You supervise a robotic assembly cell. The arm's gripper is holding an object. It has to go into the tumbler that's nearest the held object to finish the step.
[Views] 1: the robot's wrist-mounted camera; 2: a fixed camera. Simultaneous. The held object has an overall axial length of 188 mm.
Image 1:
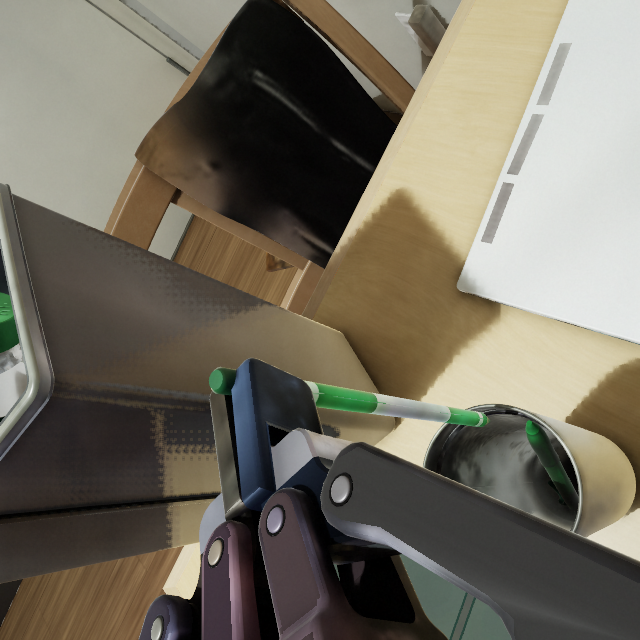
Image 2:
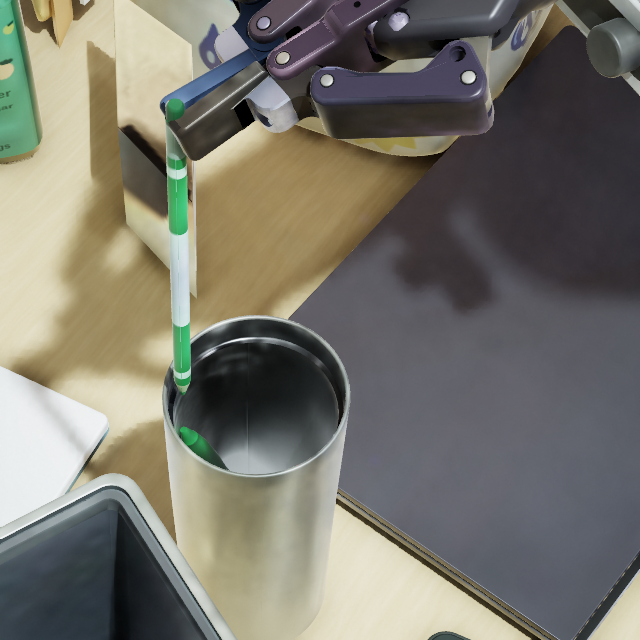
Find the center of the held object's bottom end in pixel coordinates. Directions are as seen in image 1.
[488, 420]
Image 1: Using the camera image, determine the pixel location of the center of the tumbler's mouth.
[494, 484]
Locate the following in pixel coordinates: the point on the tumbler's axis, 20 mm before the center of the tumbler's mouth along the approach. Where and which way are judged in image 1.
[480, 485]
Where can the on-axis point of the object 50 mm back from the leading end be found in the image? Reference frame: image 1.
[448, 414]
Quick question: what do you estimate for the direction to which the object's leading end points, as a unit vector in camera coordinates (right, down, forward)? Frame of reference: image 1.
[0.59, 0.20, 0.78]
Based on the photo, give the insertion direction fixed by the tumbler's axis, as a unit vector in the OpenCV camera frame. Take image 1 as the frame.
[0.60, 0.21, 0.77]
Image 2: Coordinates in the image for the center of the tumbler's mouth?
[256, 394]
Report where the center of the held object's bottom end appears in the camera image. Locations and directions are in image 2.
[182, 393]
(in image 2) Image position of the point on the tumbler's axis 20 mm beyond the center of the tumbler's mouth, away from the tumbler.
[256, 369]
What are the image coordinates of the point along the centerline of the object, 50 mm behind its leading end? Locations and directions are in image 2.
[181, 328]
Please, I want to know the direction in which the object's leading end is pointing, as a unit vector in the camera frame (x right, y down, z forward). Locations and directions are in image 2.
[-0.05, 0.56, 0.83]
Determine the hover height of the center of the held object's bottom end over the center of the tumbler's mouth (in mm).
0.2 mm
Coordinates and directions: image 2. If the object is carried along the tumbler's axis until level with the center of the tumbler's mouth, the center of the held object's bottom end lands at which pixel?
[182, 394]
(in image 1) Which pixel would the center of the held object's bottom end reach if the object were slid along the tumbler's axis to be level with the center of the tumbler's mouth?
[488, 420]
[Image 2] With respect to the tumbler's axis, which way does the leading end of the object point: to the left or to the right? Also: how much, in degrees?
Left, 1°
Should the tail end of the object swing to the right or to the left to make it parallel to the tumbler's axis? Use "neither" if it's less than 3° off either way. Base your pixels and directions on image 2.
neither
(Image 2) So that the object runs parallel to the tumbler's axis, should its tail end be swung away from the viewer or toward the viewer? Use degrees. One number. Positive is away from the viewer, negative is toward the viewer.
0
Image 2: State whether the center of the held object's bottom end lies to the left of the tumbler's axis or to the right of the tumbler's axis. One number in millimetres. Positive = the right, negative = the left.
-30.9
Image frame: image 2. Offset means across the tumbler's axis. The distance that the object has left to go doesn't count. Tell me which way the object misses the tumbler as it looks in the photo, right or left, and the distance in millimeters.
Left, 30.9 millimeters
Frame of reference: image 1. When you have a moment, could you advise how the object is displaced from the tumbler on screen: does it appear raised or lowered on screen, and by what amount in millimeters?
Raised, 30.7 mm
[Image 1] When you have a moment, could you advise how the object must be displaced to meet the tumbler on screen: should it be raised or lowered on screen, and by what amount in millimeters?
Lowered, 30.7 mm
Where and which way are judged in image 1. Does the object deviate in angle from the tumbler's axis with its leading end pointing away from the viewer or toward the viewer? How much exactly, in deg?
0°
